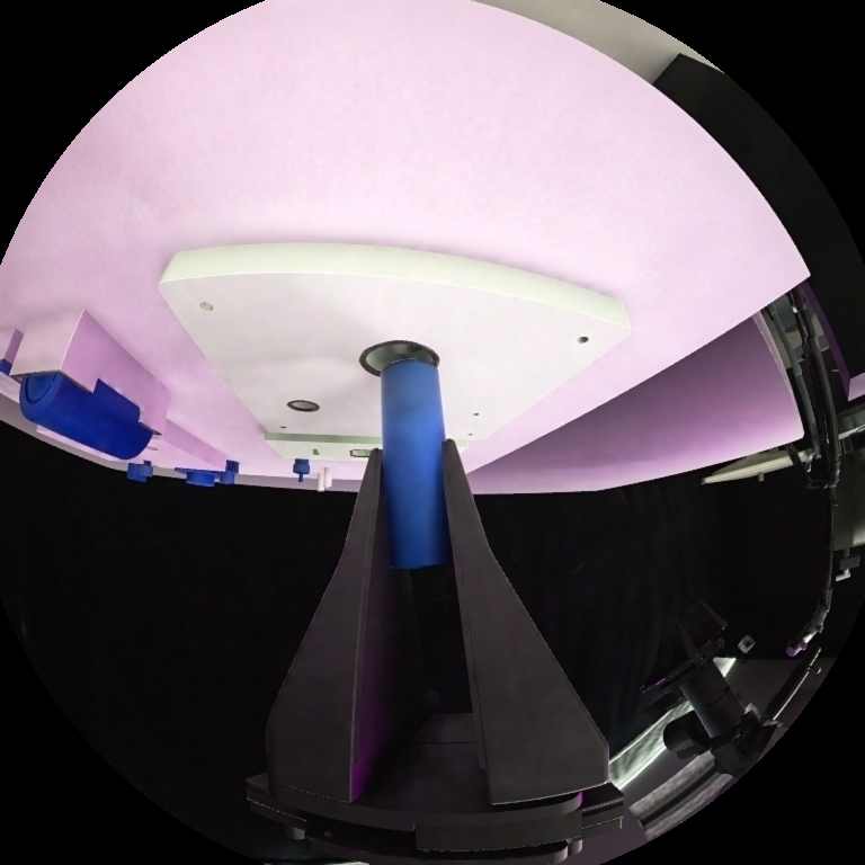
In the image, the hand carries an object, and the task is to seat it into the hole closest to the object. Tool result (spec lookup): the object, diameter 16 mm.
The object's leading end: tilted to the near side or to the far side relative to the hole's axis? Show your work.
Leading end at (409, 373)
30 mm back along its center line: (417, 482)
If it were straight, that would be at (410, 483)
The difference has a component of 1.0 px to the near side
At about 0.52 px/mm, that's 1.0 / 0.52 = 1.9 mm
Its back end leans asin(1.9 / 30) = 4° that way, so its leading end points to the far side
Answer: far side
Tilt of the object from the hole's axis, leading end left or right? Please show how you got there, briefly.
Leading end at (409, 373)
30 mm back along its center line: (417, 482)
If it were straight, that would be at (410, 483)
The difference has a component of 7.0 px right
At about 4.1 px/mm, that's 7.0 / 4.1 = 1.7 mm
Its back end leans asin(1.7 / 30) = 3° that way, so its leading end points left
Answer: left
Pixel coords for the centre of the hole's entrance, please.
(399, 362)
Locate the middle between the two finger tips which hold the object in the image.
(419, 456)
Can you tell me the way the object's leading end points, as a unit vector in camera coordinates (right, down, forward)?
[-0.09, -0.94, 0.34]
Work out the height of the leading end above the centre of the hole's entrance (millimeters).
2.7
